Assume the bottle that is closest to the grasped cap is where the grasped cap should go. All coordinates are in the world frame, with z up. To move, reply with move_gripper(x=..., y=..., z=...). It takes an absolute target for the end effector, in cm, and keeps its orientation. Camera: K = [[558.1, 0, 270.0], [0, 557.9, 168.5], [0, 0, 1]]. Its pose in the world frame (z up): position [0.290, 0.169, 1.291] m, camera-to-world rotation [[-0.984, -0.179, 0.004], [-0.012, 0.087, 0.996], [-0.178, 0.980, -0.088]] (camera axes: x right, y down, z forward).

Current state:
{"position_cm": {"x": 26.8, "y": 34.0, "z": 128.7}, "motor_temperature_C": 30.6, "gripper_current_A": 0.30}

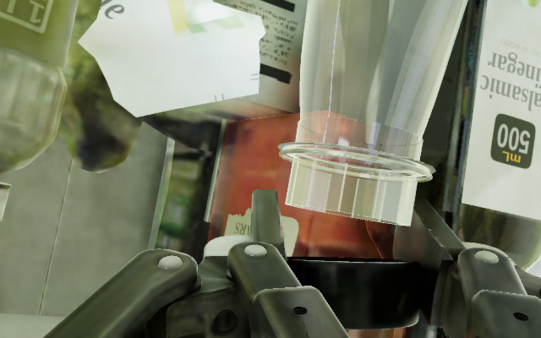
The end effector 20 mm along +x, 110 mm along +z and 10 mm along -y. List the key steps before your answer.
Now at {"x": 26.8, "y": 34.0, "z": 128.7}
Move by {"x": 2.0, "y": -1.0, "z": 11.0}
x: 26.8 + 2.0 = 28.8
y: 34.0 - 1.0 = 33.0
z: 128.7 + 11.0 = 139.7
So: move_gripper(x=28.8, y=33.0, z=139.7)
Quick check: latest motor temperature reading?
30.6 C
